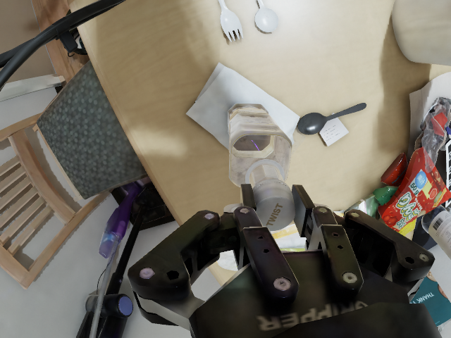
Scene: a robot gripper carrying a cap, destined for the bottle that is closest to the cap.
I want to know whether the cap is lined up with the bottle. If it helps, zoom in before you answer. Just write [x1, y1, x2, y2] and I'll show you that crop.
[210, 140, 310, 240]
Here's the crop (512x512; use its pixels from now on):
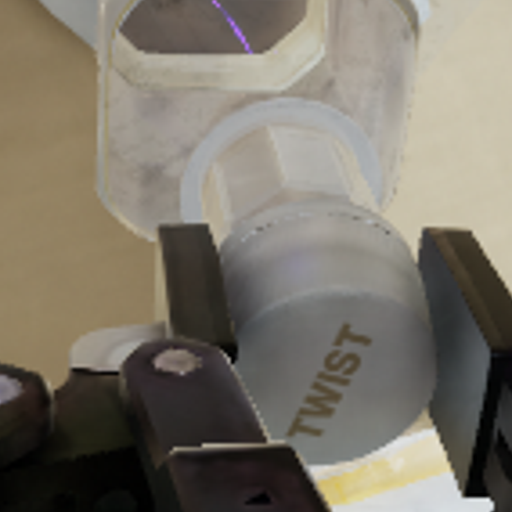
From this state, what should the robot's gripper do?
Shift the cap 4.9 mm closer to the camera. Then slide it straight on.
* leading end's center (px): [309, 295]
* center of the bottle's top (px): [300, 259]
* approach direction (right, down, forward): [0.01, -0.43, 0.90]
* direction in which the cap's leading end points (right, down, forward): [0.03, -0.44, 0.90]
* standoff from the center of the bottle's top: 2.2 mm
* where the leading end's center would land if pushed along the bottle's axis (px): [307, 287]
